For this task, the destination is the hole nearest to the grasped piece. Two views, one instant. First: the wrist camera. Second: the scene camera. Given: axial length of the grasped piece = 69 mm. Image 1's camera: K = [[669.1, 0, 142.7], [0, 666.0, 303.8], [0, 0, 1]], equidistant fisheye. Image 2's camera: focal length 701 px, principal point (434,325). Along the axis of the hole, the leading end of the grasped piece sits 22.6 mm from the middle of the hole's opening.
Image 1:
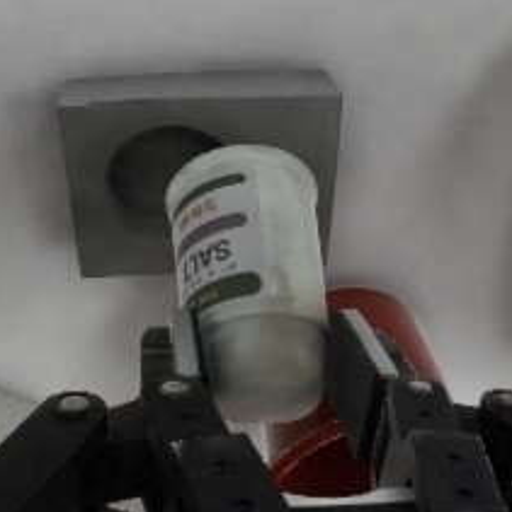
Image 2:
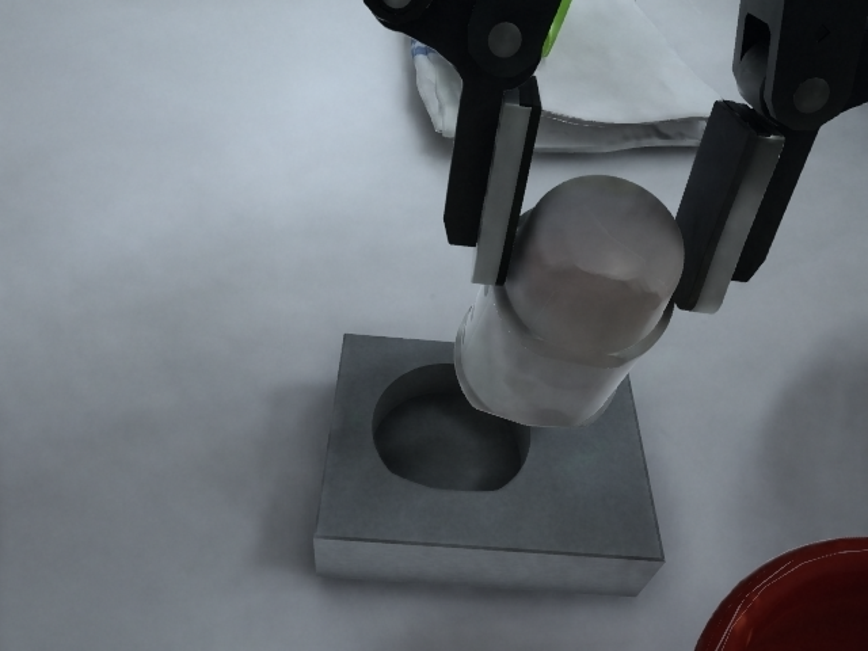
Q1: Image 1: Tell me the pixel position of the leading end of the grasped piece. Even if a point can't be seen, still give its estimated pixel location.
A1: (241,195)
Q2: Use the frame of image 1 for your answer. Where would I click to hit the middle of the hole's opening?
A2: (171,188)
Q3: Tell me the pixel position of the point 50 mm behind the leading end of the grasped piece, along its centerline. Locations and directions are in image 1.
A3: (260,345)
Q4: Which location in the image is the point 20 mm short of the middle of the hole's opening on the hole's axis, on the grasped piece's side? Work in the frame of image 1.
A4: (174,219)
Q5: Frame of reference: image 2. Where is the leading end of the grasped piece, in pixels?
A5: (535,358)
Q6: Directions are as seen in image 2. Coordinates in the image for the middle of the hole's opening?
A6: (451,426)
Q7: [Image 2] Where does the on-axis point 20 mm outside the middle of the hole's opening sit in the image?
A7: (460,385)
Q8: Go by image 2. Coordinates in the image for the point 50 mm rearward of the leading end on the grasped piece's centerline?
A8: (586,282)
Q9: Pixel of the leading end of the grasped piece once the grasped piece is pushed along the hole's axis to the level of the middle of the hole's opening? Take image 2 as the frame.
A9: (520,406)
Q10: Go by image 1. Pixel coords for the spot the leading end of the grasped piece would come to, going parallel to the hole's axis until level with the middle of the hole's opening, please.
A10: (232,162)
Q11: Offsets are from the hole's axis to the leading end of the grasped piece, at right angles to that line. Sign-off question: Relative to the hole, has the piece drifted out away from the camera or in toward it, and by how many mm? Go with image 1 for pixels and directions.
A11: In toward the camera, 6 mm
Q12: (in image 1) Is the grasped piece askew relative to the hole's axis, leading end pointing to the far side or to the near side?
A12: Near side
